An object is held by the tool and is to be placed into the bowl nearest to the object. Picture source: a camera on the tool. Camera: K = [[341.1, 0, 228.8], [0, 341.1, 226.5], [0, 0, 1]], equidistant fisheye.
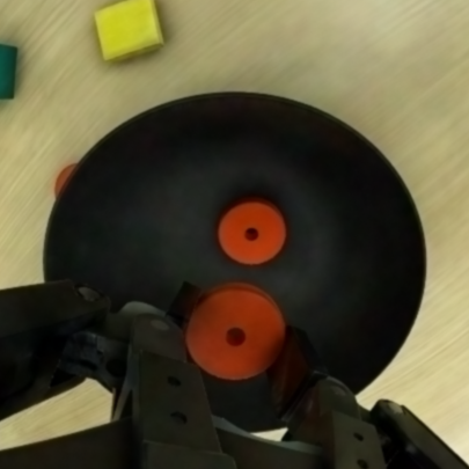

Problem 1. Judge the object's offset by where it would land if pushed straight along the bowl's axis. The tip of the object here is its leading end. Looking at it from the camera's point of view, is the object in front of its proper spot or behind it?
behind

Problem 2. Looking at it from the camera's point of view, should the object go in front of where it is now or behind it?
front

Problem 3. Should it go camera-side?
Yes.

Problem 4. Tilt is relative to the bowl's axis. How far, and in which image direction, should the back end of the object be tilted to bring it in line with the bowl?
2° to the left

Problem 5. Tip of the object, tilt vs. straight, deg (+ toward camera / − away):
-16°

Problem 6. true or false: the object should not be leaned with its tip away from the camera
true
